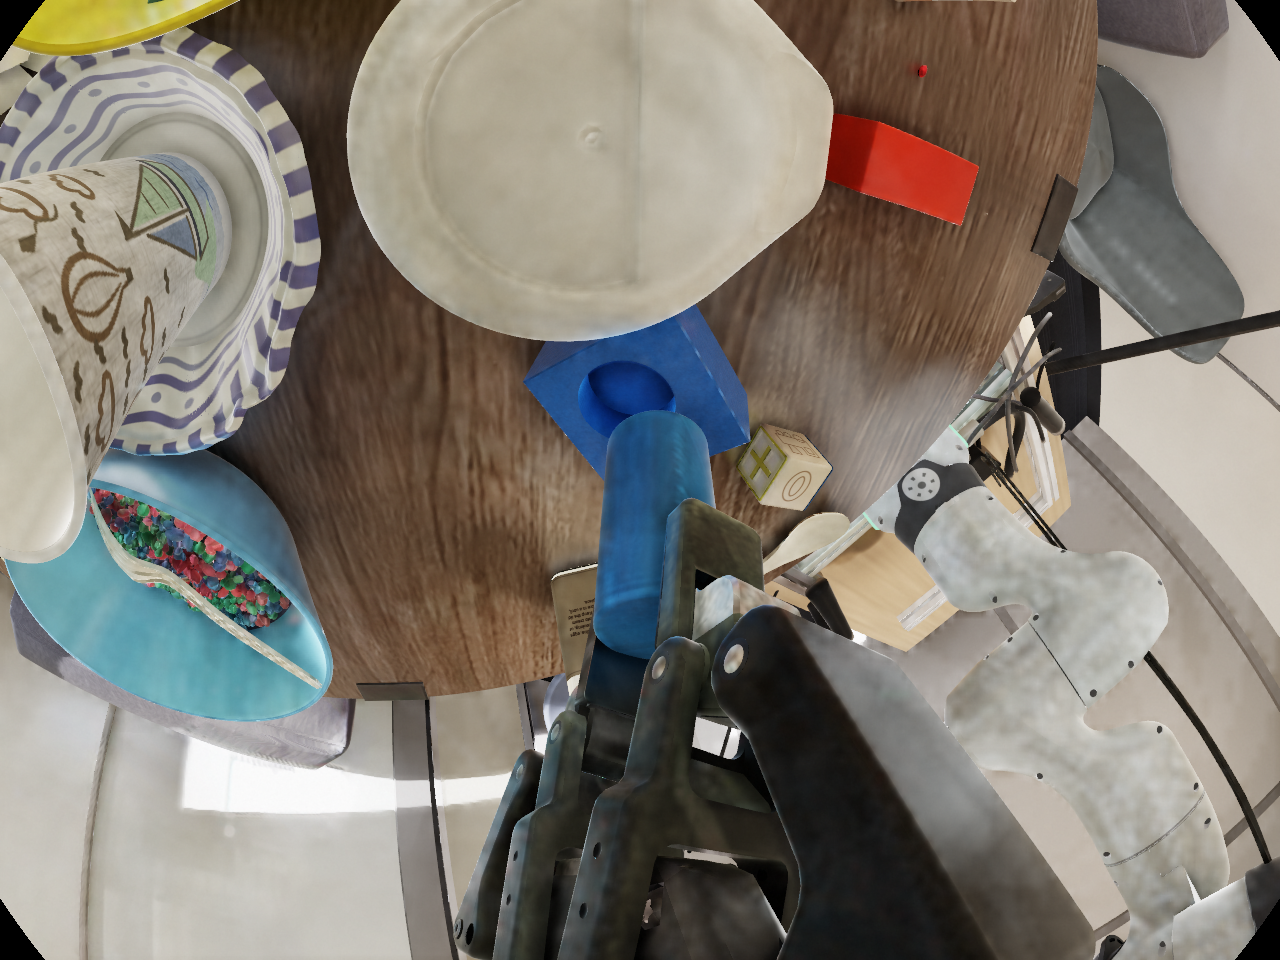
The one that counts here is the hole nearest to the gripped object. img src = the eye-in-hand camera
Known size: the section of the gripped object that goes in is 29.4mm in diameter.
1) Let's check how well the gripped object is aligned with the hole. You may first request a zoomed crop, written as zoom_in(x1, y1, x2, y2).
zoom_in(510, 310, 820, 620)
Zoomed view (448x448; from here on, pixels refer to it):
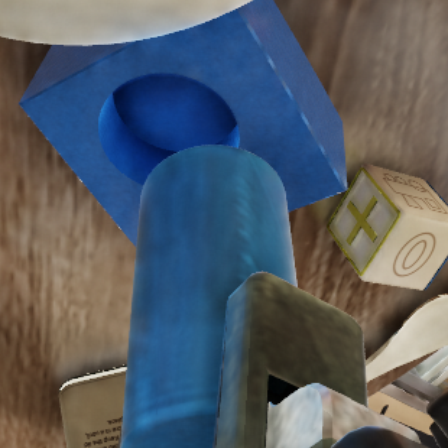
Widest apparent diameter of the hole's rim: 142 px
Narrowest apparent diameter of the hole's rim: 116 px
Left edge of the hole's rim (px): (98, 121)
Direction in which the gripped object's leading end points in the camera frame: [0.01, -0.69, 0.72]
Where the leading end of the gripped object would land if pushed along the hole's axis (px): (222, 137)
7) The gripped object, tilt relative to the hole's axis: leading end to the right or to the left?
Left
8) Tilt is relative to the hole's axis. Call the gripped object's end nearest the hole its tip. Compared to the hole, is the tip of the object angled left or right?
Left.
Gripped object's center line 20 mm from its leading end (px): (214, 272)
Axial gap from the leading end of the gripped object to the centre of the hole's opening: 23.0 mm
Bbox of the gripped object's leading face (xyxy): [140, 142, 285, 252]
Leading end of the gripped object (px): (213, 201)
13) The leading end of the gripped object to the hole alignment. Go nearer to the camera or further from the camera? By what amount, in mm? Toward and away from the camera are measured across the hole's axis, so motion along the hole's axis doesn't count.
2.4 mm further
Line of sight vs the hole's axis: 35.0°
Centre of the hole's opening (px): (167, 135)
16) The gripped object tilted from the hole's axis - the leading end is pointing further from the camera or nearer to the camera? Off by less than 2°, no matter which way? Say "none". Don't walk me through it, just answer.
none
